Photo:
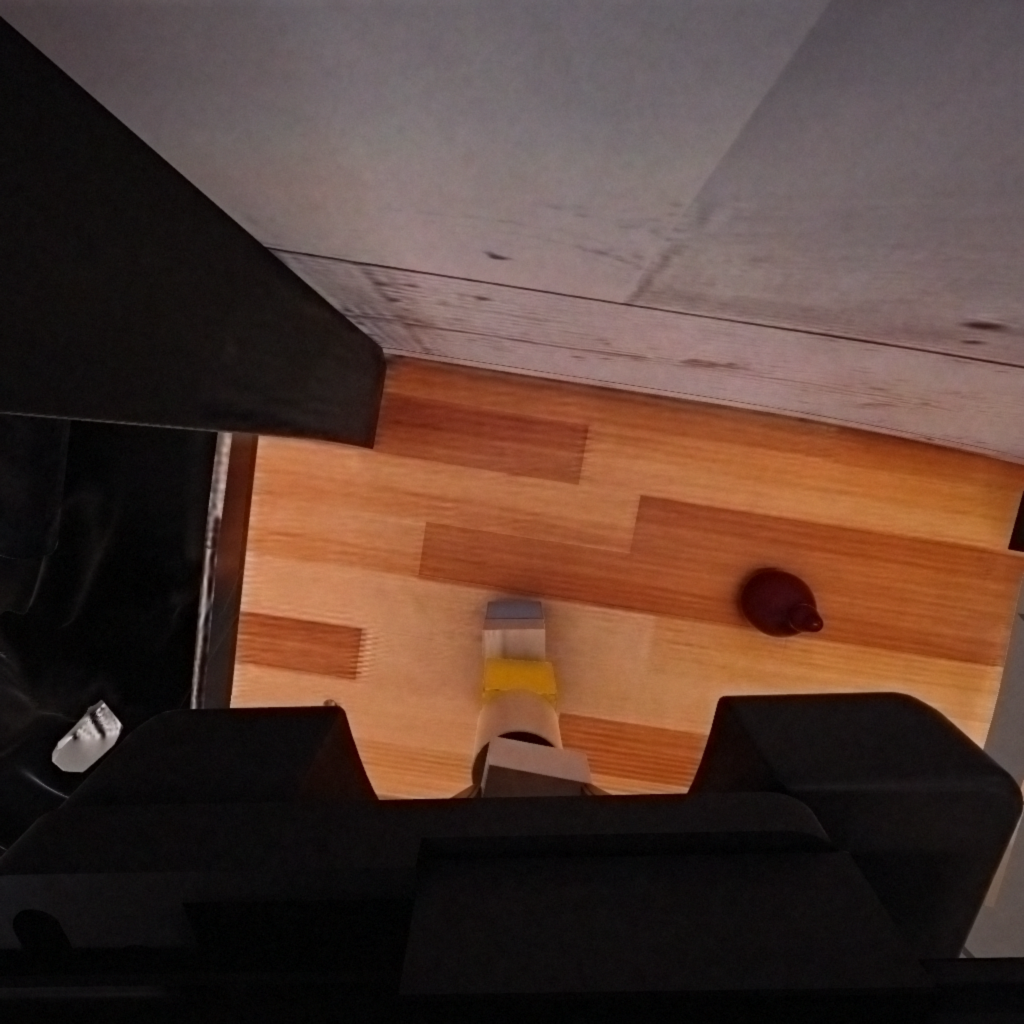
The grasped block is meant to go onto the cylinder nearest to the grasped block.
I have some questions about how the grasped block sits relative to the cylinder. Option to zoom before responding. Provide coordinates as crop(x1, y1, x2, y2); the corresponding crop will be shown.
crop(410, 660, 640, 890)
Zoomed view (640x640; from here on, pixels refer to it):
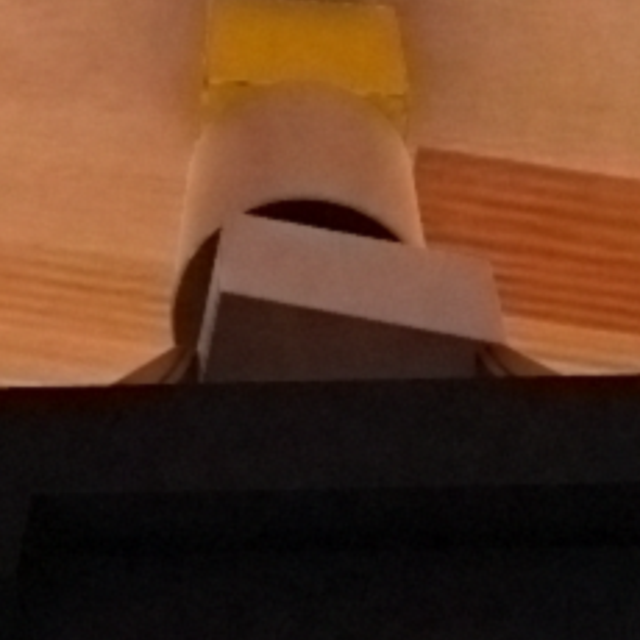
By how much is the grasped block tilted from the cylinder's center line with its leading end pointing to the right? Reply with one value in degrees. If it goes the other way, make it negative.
+0.3
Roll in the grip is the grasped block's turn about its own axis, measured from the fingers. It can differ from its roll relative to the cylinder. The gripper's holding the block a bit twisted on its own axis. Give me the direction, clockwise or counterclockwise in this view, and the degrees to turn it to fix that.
Counterclockwise, 12.9°
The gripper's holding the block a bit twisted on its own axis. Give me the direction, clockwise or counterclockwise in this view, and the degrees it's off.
Clockwise, 12.9°
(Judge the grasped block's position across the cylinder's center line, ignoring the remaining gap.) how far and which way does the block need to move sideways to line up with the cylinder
3.2 mm left
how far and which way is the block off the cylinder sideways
3.2 mm right
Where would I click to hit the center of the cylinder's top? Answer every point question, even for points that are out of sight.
(302, 322)
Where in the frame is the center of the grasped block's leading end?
(332, 355)
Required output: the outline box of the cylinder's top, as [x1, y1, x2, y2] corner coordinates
[169, 196, 435, 445]
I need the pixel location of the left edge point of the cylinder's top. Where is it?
(168, 326)
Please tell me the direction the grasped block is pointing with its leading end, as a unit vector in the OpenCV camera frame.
[0.01, -0.11, 0.99]
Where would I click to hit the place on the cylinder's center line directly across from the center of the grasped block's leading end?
(303, 351)
